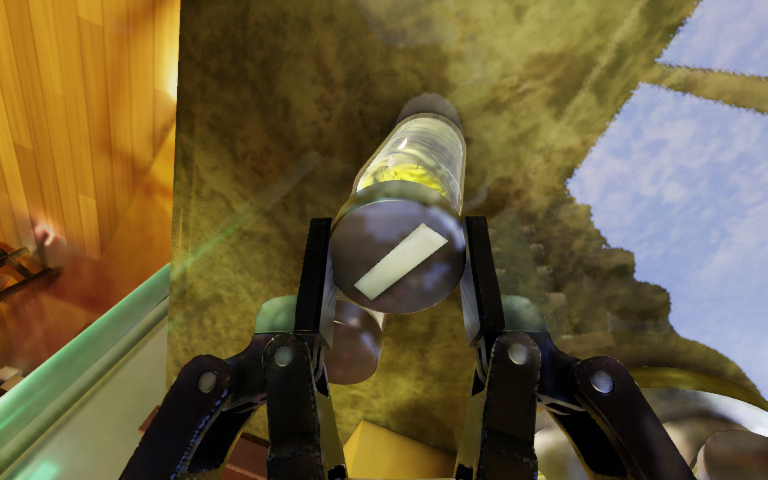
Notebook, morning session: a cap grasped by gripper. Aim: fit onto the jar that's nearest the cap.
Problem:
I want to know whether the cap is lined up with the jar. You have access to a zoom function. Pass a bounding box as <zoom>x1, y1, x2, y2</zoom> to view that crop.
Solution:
<zoom>300, 140, 510, 350</zoom>
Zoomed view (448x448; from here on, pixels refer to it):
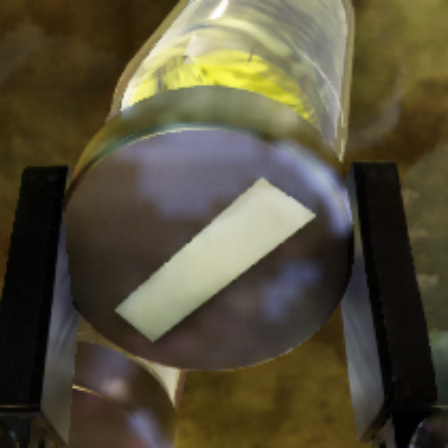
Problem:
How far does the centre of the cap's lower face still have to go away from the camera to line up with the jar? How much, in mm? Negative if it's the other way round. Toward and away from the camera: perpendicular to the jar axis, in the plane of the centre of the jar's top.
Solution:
-5.8
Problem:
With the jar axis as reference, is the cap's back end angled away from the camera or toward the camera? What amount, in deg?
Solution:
toward, 1.3 degrees
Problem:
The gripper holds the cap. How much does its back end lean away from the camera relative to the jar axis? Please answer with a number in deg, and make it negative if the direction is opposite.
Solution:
-1.3
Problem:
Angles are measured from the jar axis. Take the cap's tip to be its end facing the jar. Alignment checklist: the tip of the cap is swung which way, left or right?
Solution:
left
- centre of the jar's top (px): (213, 169)
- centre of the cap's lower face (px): (208, 216)
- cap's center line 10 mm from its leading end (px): (206, 249)
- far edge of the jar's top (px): (187, 263)
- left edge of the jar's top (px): (98, 136)
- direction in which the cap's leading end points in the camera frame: [0.07, -0.51, 0.86]
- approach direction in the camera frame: [0.17, -0.50, 0.85]
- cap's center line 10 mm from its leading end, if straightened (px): (199, 249)
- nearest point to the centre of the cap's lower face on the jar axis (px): (209, 183)
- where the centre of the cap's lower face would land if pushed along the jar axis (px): (212, 200)
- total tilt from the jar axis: 6.0 degrees
